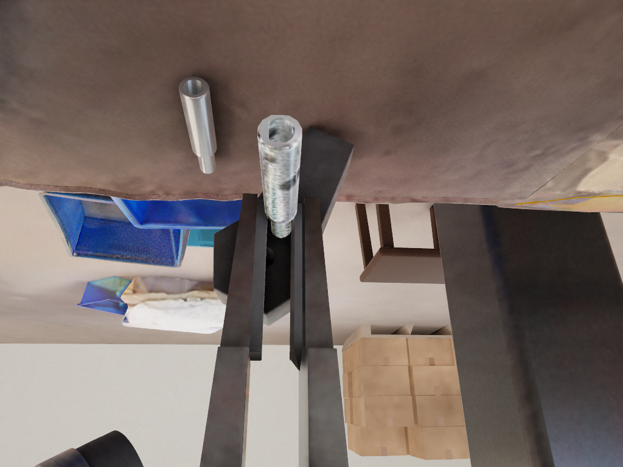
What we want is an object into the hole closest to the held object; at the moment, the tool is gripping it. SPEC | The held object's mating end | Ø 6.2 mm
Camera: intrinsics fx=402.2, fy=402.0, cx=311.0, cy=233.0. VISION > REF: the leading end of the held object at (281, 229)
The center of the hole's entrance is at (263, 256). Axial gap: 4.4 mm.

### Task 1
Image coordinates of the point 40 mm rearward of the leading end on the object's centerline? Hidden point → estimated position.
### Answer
(280, 157)
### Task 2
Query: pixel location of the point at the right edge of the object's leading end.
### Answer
(291, 228)
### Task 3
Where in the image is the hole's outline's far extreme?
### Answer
(262, 246)
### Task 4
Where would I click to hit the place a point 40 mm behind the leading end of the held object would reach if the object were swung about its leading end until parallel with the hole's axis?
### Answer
(278, 155)
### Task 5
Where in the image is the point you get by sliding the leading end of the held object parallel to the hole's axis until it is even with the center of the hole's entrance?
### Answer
(281, 234)
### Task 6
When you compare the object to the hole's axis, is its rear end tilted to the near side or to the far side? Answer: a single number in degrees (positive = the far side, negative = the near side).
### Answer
-1
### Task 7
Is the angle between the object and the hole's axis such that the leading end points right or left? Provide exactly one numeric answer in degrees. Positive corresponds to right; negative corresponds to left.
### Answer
-1
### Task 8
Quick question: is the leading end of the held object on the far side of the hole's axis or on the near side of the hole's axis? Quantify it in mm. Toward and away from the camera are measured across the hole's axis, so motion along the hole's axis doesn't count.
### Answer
far side, 7 mm
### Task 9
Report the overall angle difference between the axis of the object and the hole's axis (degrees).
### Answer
1°
